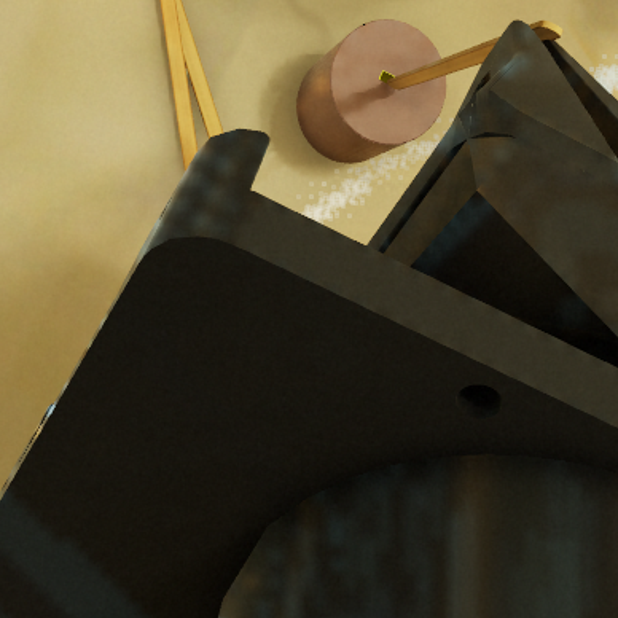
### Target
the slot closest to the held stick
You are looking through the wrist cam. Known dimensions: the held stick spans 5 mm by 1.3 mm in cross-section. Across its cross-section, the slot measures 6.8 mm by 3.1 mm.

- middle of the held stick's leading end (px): (392, 85)
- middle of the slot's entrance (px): (390, 79)
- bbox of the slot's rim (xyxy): [379, 70, 401, 88]
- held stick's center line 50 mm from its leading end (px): (435, 70)
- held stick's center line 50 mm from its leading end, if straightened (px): (450, 49)
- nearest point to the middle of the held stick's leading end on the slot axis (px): (390, 79)
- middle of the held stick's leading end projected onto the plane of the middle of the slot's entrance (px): (392, 85)

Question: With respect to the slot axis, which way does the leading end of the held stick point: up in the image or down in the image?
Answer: up

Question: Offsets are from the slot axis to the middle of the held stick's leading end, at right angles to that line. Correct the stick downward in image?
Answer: No

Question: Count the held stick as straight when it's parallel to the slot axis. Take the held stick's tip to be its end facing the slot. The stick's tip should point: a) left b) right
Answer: a

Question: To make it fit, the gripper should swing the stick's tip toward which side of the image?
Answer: Left
